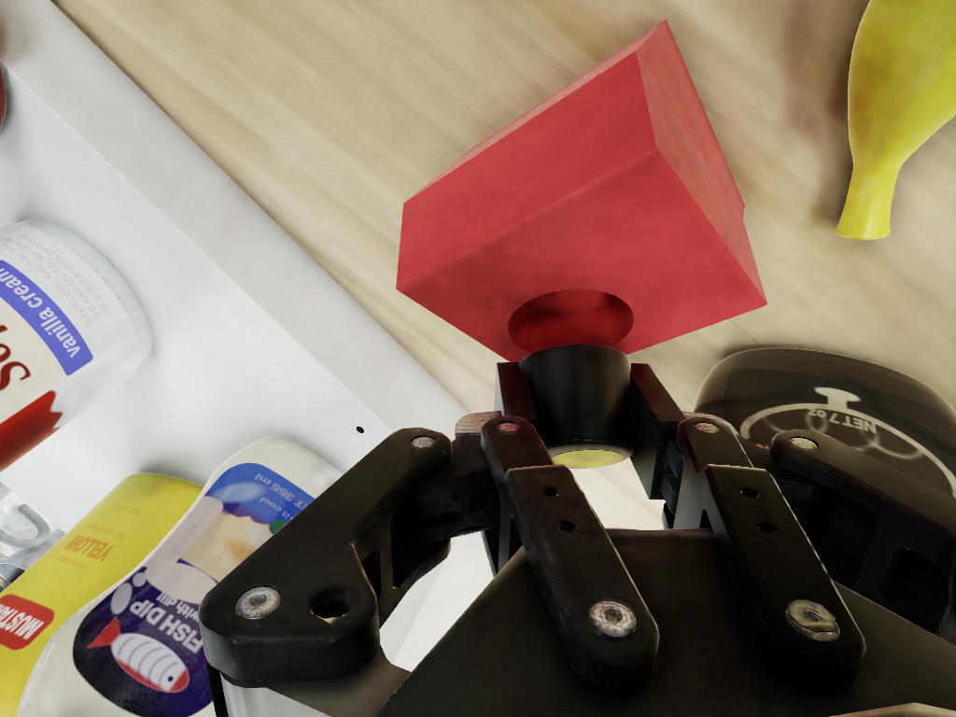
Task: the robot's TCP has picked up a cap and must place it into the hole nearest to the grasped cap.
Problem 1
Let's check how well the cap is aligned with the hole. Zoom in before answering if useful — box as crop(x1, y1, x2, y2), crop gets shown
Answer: crop(460, 190, 760, 490)
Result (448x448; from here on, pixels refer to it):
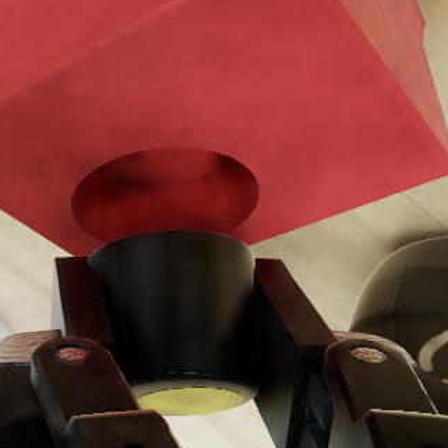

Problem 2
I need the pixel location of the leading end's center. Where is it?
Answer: (168, 264)

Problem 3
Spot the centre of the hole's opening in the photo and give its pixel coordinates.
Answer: (164, 203)

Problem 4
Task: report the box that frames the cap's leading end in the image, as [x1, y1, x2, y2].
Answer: [84, 228, 254, 294]

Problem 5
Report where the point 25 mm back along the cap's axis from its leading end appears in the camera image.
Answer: (177, 392)

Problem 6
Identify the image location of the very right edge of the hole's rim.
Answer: (259, 194)

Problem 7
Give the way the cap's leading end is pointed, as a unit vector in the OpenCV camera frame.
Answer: [-0.01, -0.91, 0.40]

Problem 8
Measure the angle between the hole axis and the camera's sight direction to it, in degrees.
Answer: 57°

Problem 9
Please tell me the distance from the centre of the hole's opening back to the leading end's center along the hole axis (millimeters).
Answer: 8 mm

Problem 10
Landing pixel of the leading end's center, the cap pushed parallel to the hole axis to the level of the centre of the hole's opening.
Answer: (164, 227)

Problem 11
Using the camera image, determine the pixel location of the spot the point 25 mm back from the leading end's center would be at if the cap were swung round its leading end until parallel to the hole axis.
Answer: (178, 388)

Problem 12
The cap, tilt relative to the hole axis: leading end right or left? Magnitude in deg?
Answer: right, 1°

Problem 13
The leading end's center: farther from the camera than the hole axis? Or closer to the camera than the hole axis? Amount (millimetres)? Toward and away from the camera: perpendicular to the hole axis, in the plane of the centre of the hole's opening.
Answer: farther, 9 mm

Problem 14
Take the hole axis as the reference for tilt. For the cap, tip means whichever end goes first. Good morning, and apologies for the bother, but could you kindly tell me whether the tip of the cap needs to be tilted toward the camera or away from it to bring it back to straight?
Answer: Away

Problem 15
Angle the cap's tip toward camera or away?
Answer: away
